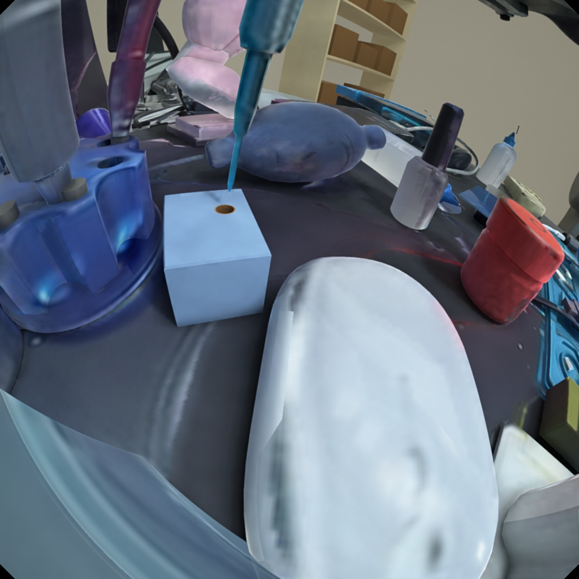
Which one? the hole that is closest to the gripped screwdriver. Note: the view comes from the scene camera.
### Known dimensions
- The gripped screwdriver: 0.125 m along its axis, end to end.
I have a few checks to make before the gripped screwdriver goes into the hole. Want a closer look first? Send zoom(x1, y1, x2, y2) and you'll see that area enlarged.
zoom(180, 110, 310, 240)
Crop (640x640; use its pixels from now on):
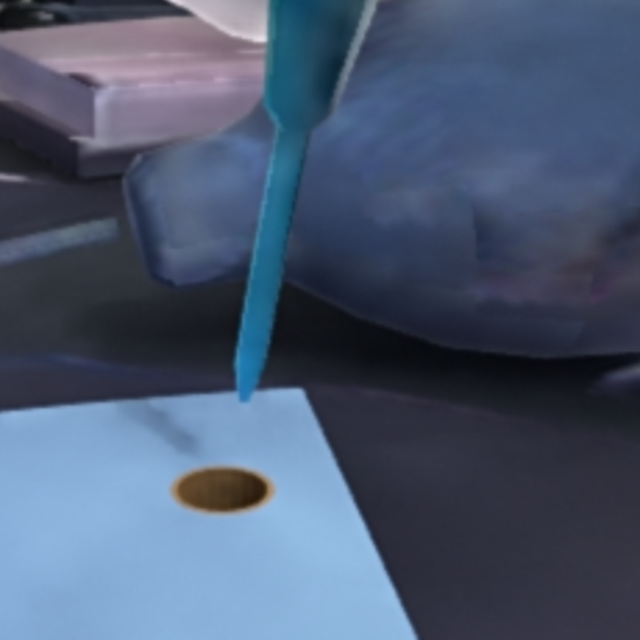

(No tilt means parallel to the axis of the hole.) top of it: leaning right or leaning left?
right

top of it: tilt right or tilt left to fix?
left

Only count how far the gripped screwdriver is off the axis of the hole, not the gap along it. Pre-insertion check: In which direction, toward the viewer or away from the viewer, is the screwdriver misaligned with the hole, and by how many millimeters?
Away from the viewer, 1.8 mm

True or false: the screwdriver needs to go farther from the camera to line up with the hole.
False

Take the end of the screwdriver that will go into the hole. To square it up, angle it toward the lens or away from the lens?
Away from the lens

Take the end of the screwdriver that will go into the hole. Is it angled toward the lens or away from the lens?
Toward the lens

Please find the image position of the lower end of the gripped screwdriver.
(243, 400)

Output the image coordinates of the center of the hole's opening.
(222, 489)

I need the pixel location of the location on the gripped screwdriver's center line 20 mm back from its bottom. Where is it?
(301, 88)

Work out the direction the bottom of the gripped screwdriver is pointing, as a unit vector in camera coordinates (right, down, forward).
[-0.26, 0.70, 0.67]

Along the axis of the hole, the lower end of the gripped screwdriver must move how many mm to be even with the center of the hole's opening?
5.4 mm

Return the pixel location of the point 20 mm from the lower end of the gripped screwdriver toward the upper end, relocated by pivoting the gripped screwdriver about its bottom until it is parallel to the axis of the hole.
(266, 88)

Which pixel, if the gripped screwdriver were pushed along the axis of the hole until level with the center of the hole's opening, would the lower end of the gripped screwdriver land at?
(240, 475)
